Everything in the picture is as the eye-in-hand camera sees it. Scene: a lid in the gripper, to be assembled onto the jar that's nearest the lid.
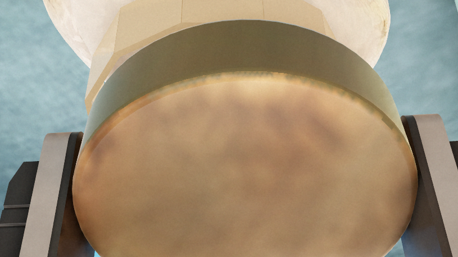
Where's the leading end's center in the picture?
(241, 153)
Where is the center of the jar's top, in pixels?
(219, 125)
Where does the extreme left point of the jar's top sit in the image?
(88, 129)
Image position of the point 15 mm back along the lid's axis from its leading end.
(244, 205)
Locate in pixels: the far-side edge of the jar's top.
(222, 200)
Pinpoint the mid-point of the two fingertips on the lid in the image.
(241, 151)
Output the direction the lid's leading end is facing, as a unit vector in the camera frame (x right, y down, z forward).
[0.00, -0.68, 0.73]
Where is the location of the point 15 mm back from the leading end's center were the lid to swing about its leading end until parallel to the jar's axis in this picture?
(244, 212)
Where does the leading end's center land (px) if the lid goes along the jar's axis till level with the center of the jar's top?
(240, 124)
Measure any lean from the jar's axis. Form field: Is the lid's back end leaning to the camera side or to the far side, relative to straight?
The back end leans 9° to the camera side.
